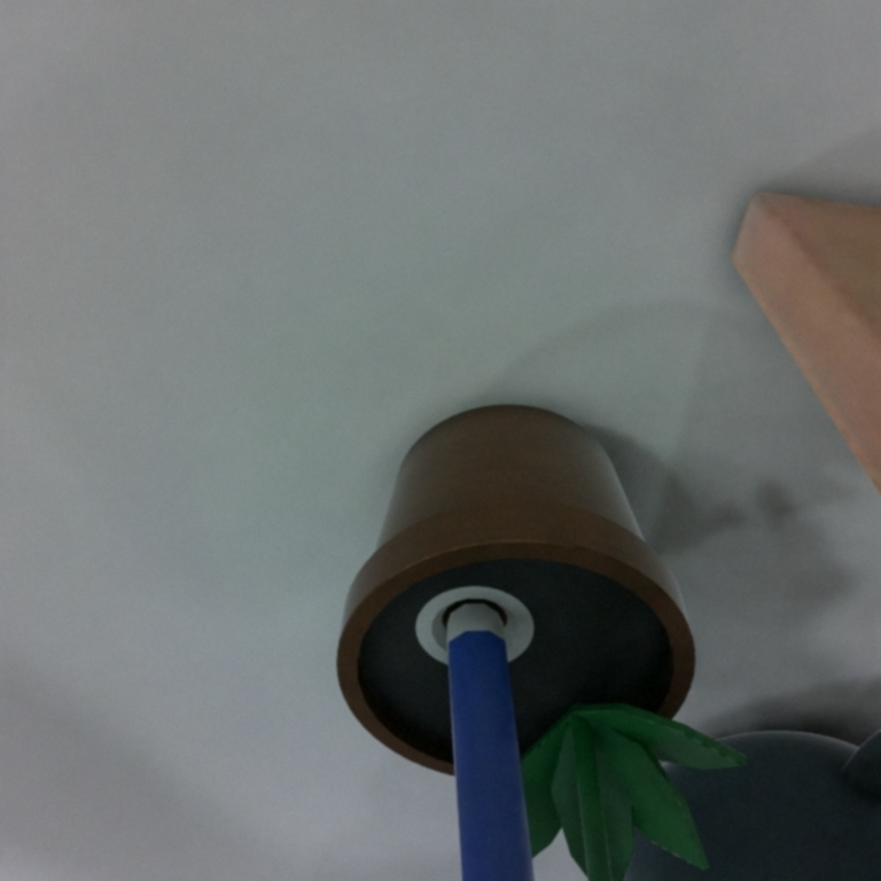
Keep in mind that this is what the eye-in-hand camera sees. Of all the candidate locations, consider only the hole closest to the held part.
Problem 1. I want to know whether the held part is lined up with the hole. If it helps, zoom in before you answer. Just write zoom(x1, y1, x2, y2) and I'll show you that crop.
zoom(300, 450, 620, 770)
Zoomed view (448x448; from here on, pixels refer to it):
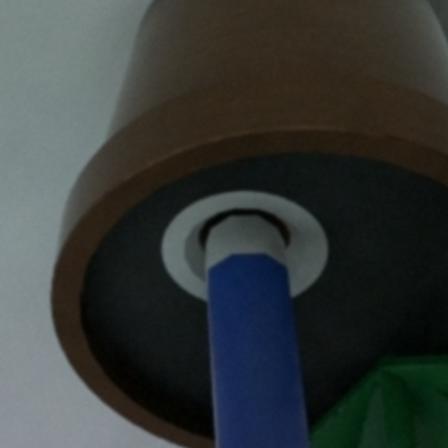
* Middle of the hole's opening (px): [244, 251]
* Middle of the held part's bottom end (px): [243, 236]
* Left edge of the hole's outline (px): [187, 251]
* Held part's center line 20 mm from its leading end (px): [255, 367]
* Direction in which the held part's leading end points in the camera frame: [-0.04, -0.62, 0.78]
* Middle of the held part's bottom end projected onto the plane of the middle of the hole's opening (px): [243, 228]
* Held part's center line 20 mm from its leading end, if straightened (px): [243, 360]
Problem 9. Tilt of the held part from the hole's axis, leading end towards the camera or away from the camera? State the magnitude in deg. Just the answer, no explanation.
4° towards
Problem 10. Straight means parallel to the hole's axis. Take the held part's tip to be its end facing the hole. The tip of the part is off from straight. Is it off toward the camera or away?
toward
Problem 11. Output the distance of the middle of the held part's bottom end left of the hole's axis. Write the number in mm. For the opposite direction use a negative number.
0.2
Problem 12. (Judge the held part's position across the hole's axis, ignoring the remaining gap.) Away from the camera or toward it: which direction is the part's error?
Toward the camera.
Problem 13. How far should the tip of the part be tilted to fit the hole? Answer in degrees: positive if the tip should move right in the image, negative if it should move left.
+4°
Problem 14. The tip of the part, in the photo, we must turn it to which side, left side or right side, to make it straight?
right
